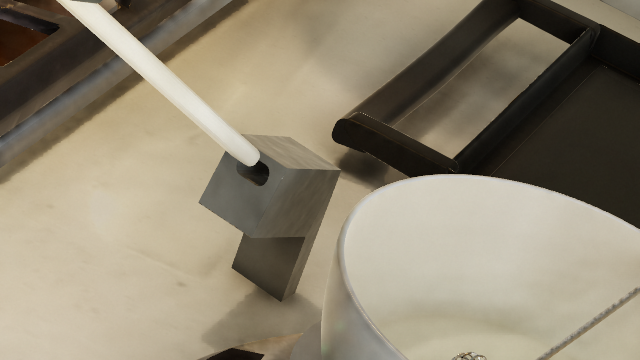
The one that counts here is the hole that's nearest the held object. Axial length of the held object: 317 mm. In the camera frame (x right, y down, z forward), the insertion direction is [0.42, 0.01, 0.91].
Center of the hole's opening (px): (252, 169)
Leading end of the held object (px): (247, 155)
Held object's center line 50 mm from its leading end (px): (196, 112)
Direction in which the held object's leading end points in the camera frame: [0.40, 0.34, 0.85]
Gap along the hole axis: 4.8 mm
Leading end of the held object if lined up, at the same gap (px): (247, 169)
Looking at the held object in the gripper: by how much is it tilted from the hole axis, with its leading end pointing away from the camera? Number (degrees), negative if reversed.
-1
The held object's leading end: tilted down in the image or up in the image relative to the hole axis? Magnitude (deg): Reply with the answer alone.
Down, 20 deg
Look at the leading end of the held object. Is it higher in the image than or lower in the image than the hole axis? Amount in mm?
Higher, 6.1 mm
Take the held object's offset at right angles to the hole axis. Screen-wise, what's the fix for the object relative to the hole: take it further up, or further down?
Take it further down on the screen.
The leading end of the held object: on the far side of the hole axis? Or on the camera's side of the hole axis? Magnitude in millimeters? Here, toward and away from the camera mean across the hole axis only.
Far side, 0.3 mm
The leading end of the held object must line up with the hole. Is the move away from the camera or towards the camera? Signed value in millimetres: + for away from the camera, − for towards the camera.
-0.3
